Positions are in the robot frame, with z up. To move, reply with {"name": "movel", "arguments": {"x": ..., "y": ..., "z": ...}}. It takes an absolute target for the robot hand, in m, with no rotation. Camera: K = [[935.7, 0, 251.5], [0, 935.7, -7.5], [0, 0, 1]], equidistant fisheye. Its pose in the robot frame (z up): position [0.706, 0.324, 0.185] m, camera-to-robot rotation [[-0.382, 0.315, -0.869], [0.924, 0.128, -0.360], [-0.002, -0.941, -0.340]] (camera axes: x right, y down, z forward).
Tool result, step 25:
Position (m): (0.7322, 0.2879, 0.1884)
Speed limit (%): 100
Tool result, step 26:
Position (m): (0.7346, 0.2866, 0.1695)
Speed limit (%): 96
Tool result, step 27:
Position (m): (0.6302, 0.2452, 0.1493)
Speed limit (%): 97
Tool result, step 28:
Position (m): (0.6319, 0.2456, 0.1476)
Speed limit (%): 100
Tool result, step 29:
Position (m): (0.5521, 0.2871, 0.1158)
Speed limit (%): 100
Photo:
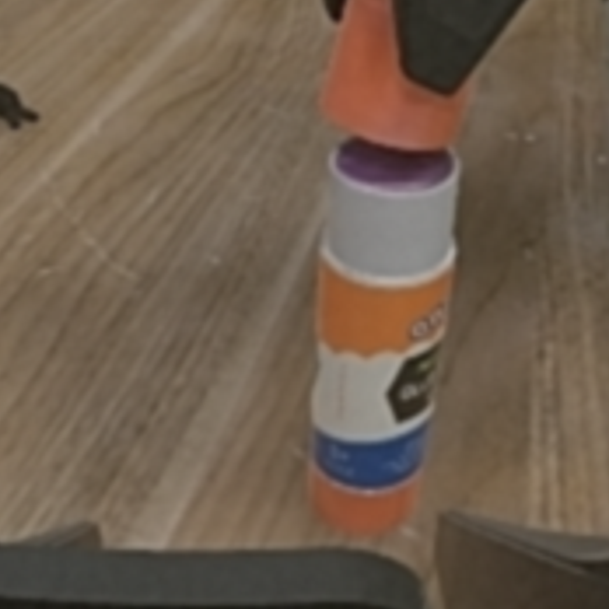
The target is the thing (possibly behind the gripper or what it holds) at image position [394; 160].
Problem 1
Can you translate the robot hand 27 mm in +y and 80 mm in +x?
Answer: {"name": "movel", "arguments": {"x": 0.6321, "y": 0.3141, "z": 0.1158}}
